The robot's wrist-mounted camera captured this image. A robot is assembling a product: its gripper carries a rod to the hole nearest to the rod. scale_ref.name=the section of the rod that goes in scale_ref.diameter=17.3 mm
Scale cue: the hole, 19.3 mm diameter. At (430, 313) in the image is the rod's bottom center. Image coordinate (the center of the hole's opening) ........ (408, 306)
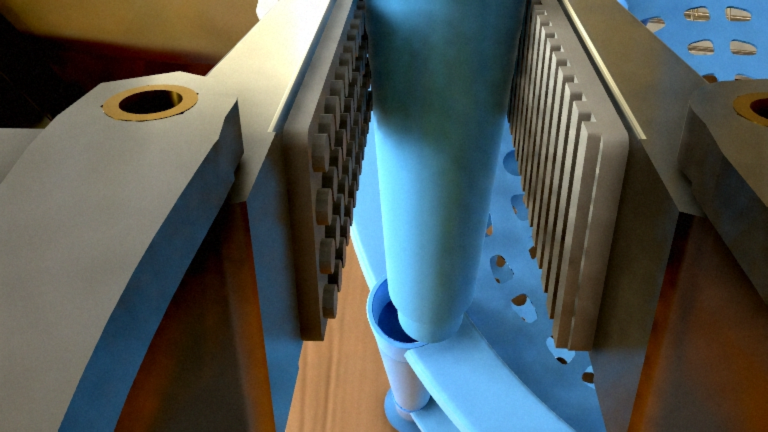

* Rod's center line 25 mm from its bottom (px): (432, 273)
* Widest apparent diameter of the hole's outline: 72 px
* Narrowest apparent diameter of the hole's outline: 70 px
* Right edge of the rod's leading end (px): (462, 313)
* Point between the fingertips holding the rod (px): (442, 51)
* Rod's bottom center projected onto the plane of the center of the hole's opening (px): (430, 316)

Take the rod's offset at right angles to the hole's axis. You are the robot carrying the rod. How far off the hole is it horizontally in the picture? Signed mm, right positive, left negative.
+5.8 mm

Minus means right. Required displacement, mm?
5.8 mm

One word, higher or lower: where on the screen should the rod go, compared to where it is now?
higher

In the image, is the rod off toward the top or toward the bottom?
Bottom

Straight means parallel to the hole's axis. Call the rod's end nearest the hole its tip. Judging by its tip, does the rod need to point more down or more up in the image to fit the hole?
up
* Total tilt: 11 degrees
